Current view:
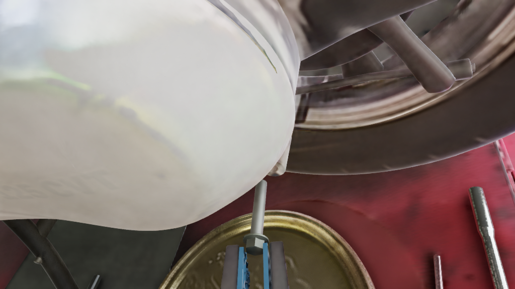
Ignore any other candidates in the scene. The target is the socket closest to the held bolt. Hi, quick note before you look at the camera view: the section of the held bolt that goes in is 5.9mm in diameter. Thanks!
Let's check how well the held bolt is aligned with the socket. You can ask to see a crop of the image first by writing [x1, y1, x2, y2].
[220, 140, 320, 240]
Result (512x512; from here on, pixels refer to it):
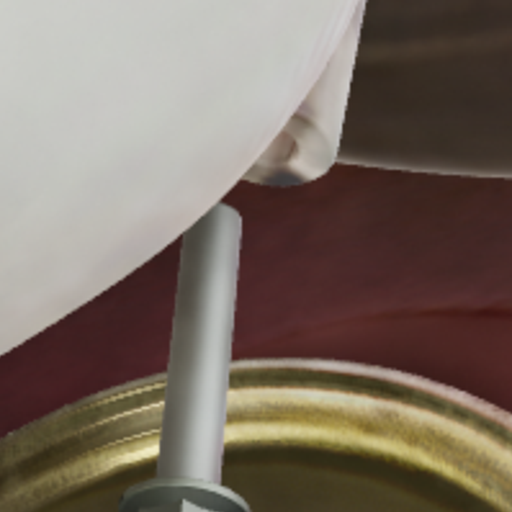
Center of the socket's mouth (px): [267, 147]
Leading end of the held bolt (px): [213, 216]
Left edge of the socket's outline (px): [237, 140]
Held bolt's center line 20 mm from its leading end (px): [197, 379]
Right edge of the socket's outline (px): [296, 153]
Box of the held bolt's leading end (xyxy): [185, 198, 242, 233]
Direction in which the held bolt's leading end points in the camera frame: [0.08, -0.71, 0.70]
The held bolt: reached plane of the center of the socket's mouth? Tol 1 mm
No
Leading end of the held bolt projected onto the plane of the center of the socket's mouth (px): [233, 127]
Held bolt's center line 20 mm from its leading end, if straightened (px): [176, 383]
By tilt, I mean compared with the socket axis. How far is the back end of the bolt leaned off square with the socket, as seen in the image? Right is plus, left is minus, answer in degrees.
5°
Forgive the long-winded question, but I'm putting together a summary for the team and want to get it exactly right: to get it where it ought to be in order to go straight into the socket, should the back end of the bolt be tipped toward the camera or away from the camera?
Away
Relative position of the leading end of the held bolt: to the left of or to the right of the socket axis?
Left
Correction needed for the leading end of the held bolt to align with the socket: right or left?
Right
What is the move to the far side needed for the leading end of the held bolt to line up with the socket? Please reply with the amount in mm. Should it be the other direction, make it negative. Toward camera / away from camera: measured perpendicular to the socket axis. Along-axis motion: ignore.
2.1
